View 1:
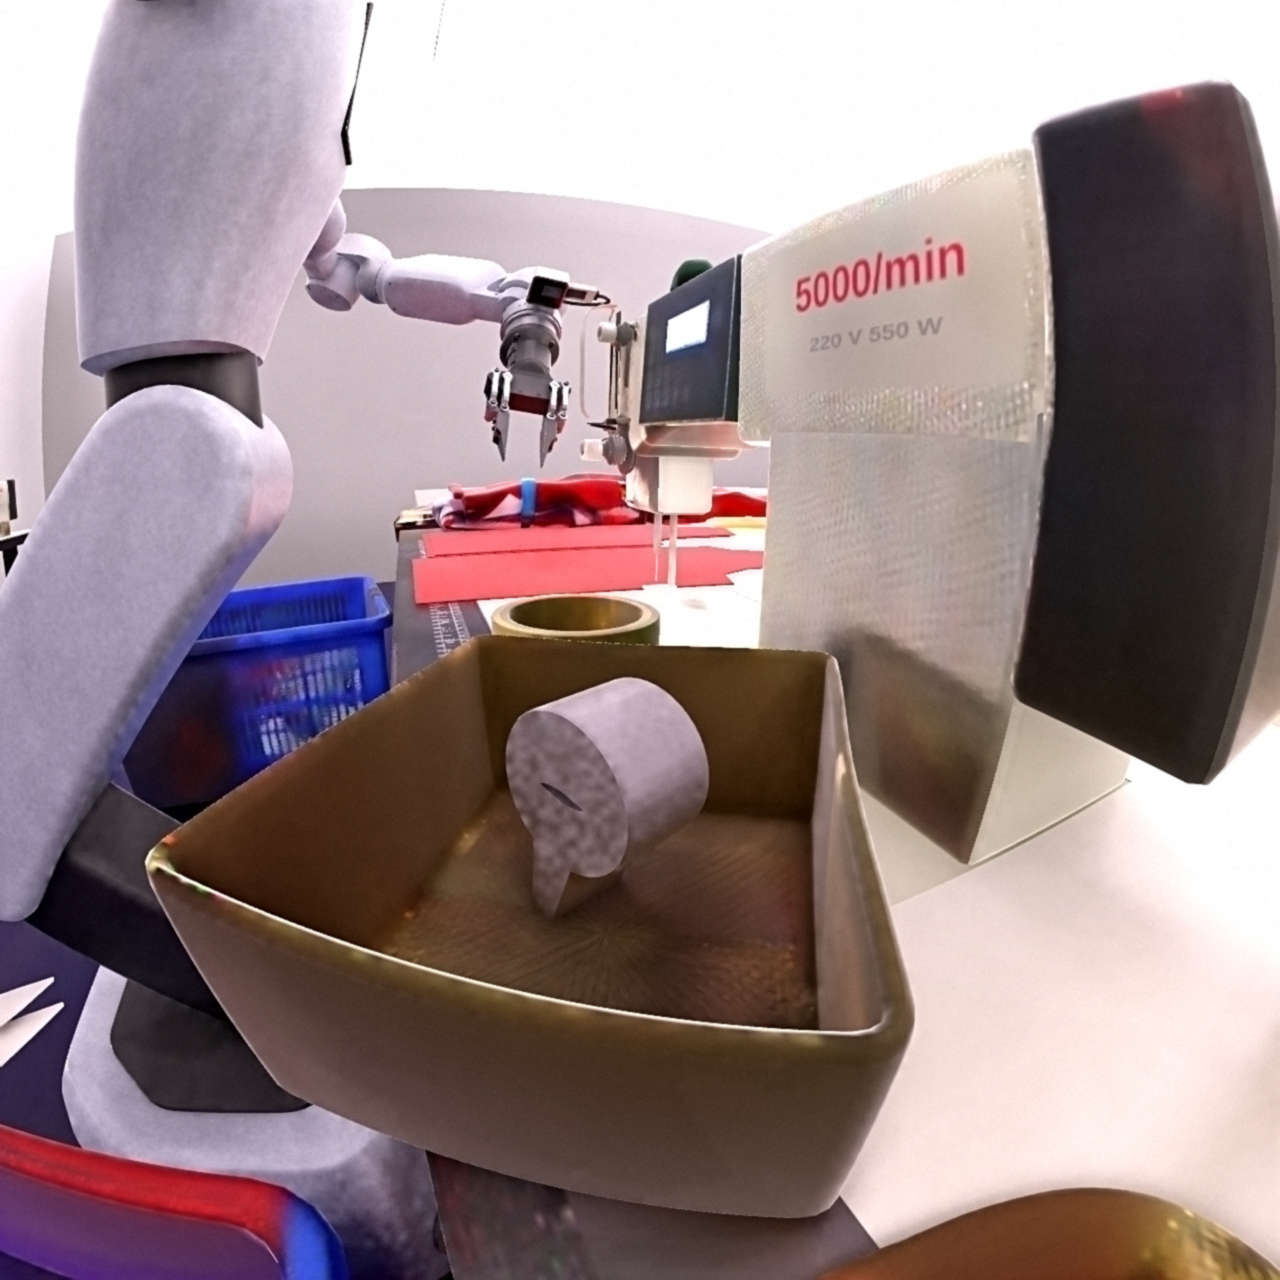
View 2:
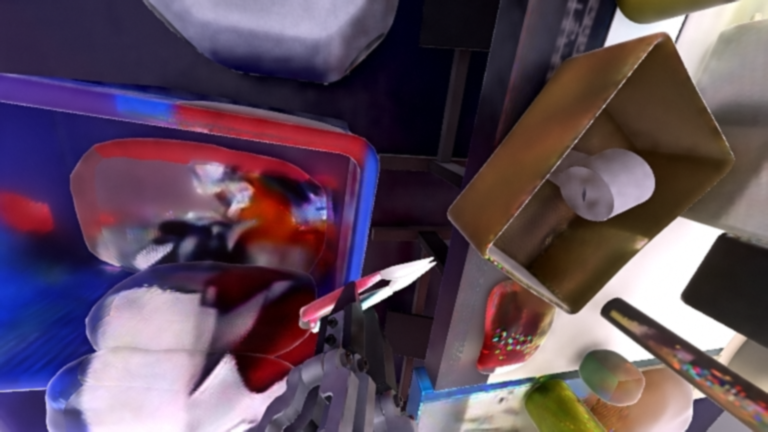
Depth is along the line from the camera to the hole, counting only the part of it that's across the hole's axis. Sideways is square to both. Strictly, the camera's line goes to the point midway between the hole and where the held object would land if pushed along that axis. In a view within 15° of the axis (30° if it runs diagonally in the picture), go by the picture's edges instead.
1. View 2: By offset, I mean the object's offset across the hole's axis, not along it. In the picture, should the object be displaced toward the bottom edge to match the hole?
Yes

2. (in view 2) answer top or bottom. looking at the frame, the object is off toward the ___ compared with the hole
top

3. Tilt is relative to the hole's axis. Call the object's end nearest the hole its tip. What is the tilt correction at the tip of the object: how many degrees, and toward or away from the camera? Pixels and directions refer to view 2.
10.3° away from the camera

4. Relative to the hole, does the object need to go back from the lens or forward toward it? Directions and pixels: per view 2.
Back from the lens, 2.5 mm.

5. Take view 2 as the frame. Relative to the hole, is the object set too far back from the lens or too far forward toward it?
Too far forward toward the lens, 2.5 mm.

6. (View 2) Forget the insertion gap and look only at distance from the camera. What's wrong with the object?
Too close to the camera.
